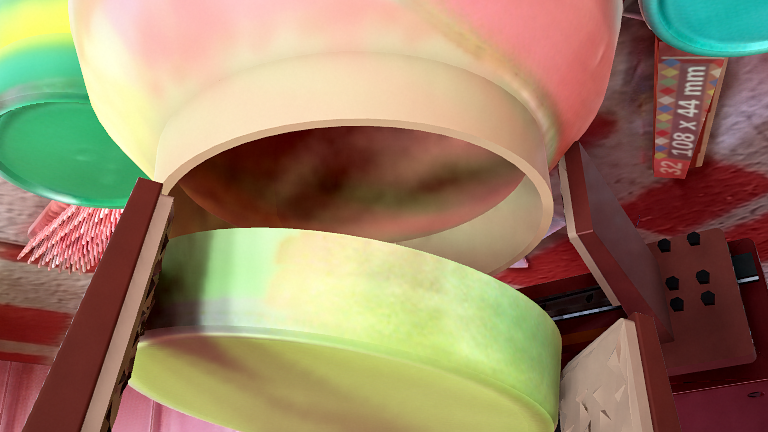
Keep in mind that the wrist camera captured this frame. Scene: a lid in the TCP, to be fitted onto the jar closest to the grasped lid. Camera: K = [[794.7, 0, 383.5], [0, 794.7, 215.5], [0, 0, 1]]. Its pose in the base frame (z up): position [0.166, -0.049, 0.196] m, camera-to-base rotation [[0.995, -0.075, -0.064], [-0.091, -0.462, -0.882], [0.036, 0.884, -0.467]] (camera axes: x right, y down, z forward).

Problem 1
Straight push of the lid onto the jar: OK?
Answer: Not yet. Swing the lid's back end 10° to the right, pivoting on its leading end. Move the lid 2 mm to the right and 8 mm toward the viewer. Then push it straight on.
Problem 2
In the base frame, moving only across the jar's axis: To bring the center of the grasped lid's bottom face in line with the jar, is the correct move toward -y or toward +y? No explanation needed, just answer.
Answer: +y
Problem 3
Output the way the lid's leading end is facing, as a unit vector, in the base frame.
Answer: [0.18, -0.01, -0.98]
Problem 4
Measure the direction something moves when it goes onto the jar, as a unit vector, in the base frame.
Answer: [0.00, 0.00, -1.00]
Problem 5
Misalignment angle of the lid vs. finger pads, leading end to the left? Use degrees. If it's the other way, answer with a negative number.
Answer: 0
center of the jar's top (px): (354, 232)
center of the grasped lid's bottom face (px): (343, 327)
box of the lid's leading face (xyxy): [128, 228, 561, 392]
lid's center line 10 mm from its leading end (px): (334, 376)
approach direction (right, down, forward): [-0.04, -0.88, 0.47]
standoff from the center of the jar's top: 17 mm
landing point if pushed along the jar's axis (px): (342, 249)
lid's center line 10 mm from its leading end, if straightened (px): (344, 377)
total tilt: 10°
